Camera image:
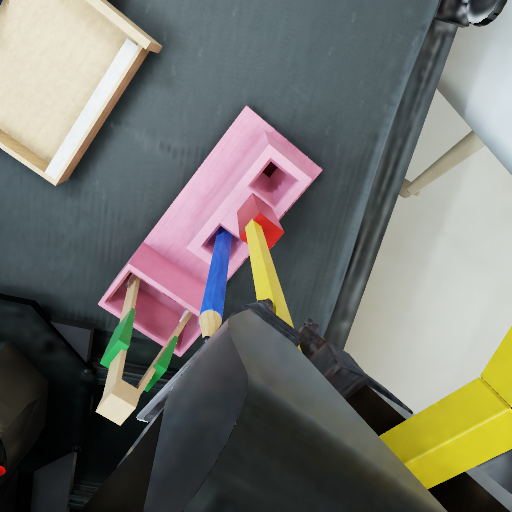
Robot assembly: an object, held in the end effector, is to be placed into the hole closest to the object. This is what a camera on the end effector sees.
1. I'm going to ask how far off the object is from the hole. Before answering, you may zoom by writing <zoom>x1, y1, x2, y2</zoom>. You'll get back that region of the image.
<zoom>190, 130, 330, 270</zoom>
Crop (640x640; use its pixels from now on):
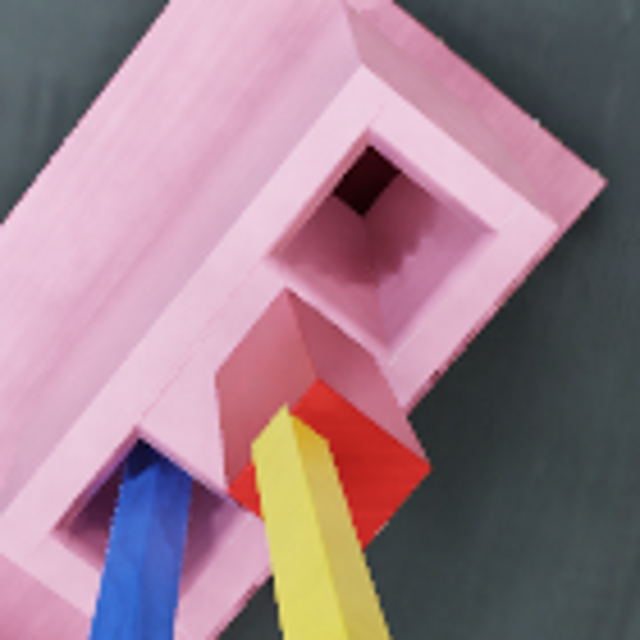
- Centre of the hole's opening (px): (379, 247)
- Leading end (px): (294, 365)
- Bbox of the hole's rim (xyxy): [263, 129, 495, 359]
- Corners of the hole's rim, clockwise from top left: (368, 129), (495, 234), (389, 359), (263, 259)
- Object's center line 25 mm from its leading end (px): (306, 406)
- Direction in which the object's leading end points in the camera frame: [-0.06, -0.29, 0.95]

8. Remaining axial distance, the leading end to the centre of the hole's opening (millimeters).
Can't tell exactly from nearly end-on: about 0 to 25 mm. A look from the side would help.
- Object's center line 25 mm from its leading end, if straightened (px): (296, 422)
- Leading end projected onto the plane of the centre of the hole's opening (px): (293, 339)

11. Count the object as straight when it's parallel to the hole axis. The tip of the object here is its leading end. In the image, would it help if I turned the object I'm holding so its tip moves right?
Yes

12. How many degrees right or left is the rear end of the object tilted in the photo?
3° right.

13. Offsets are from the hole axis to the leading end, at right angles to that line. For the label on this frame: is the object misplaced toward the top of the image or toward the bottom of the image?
Bottom

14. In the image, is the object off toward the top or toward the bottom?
Bottom

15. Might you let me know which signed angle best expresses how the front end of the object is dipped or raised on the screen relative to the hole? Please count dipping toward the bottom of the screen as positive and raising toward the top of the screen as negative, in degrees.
+4°
